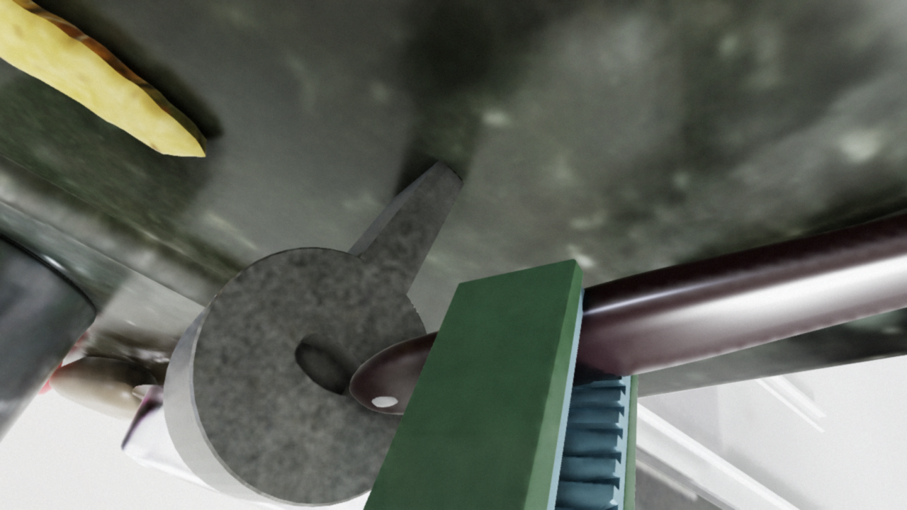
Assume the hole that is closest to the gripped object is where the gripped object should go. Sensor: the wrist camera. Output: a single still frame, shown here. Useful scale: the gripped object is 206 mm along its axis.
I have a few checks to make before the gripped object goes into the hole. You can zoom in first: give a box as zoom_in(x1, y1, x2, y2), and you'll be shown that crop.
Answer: zoom_in(240, 270, 480, 510)
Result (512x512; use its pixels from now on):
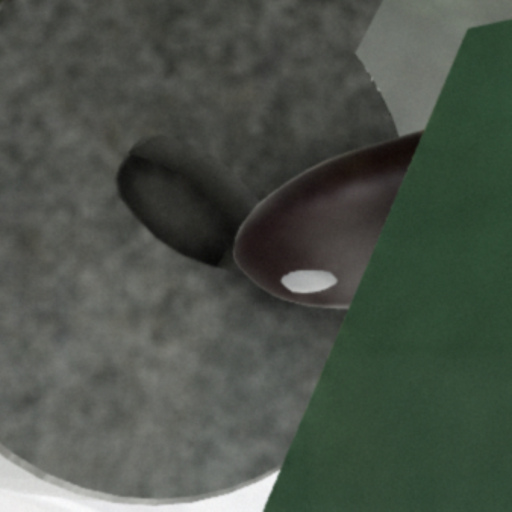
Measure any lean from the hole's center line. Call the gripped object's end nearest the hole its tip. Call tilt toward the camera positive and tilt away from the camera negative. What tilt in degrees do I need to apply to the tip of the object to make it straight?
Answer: -19°
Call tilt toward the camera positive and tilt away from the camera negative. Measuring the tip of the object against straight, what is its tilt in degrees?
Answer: +19°
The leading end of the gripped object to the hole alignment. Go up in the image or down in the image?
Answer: Up
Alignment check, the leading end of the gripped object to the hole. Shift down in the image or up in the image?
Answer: Up
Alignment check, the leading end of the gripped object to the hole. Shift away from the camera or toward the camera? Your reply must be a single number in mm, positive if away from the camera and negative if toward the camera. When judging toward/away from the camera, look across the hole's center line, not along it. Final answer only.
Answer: -2.4
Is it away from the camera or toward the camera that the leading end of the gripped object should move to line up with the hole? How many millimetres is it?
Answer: 2.4 mm toward
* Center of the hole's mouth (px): x=194, y=202
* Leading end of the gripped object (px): x=253, y=263
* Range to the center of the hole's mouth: 12.2 cm
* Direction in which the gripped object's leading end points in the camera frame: [-0.82, 0.32, 0.48]
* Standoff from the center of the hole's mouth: 4.5 mm
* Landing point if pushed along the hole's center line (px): x=235, y=268
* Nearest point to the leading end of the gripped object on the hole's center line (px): x=211, y=194
